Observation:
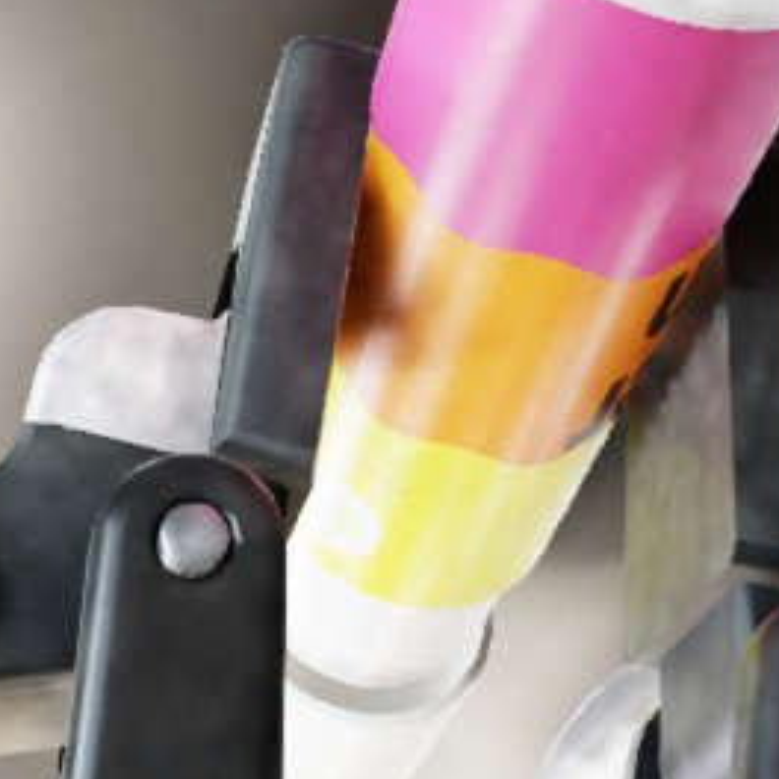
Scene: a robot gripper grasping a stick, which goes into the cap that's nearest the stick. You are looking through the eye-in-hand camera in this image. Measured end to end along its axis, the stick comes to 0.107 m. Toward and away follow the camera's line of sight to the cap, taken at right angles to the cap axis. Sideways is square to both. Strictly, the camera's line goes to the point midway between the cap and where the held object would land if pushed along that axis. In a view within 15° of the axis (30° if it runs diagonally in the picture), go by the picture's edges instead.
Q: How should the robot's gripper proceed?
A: It's lined up and straight, so guide it straight in.
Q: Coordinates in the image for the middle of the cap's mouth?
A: (360,584)
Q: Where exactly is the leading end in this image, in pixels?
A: (361,581)
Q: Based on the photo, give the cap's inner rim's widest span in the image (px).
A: 267 px
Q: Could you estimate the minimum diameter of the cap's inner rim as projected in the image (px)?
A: 225 px
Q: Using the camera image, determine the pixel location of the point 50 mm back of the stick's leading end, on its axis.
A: (494,269)
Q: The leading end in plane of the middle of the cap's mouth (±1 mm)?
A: yes
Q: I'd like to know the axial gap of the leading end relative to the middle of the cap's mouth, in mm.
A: 0.6 mm
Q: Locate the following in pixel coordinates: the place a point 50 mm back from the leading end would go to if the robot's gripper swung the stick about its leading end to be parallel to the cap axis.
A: (510,277)
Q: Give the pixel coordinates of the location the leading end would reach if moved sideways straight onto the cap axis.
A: (361,581)
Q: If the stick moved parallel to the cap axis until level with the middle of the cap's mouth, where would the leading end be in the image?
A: (359,584)
